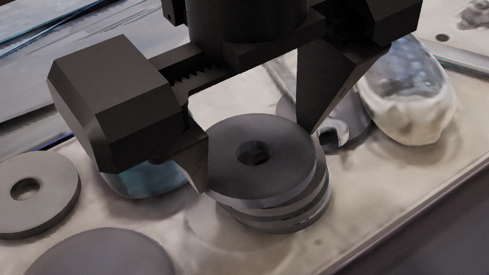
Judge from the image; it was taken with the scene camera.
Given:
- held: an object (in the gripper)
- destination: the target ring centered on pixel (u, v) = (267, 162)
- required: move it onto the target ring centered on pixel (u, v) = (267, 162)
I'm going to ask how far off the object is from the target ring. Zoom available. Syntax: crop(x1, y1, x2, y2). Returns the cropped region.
crop(140, 15, 400, 275)
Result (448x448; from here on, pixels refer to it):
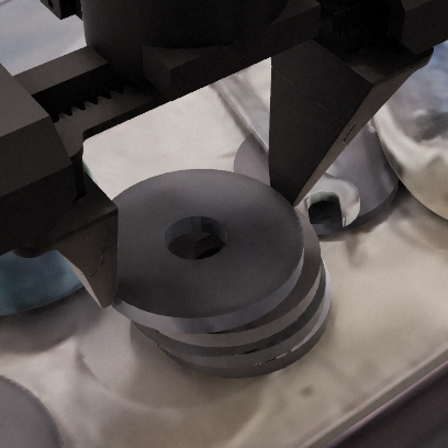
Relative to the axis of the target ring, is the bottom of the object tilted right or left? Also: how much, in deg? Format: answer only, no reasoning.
Left, 1.6°
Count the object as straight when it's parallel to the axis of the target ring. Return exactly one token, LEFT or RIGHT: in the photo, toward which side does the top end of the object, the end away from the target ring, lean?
RIGHT
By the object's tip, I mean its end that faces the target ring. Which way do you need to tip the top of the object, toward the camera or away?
toward
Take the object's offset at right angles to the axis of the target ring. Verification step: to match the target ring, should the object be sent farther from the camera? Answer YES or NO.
YES
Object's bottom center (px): [196, 253]
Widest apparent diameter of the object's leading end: 212 px
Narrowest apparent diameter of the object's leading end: 148 px
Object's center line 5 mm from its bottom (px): [195, 242]
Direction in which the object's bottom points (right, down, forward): [0.06, 0.74, 0.67]
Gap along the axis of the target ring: 1.7 cm
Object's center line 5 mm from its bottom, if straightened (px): [195, 243]
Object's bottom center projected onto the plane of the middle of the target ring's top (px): [200, 285]
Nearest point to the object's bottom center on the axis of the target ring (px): [217, 221]
